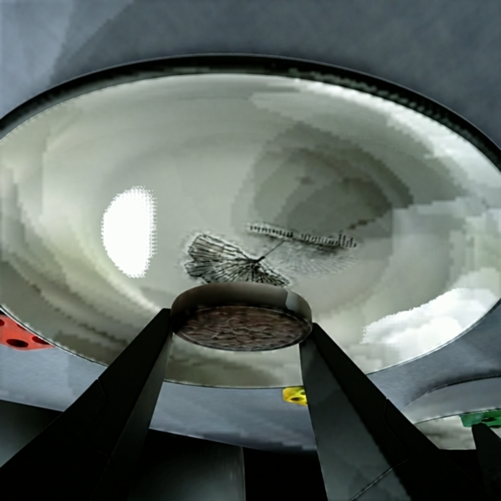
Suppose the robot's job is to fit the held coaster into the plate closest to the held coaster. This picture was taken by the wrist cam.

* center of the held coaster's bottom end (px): (241, 310)
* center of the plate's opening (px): (243, 316)
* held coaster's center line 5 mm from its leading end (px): (240, 324)
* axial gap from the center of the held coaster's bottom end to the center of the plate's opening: 3 mm
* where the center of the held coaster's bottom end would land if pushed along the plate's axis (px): (241, 303)
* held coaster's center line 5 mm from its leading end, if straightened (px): (241, 324)
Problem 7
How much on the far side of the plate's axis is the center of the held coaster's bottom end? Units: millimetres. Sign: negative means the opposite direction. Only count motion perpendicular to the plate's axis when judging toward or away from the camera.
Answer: -9
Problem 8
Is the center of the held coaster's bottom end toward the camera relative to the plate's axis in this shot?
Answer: yes
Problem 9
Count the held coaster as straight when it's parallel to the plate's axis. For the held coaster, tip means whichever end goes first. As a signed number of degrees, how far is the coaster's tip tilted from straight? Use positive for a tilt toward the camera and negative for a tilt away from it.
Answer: +5°
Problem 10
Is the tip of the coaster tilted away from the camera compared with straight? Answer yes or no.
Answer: no
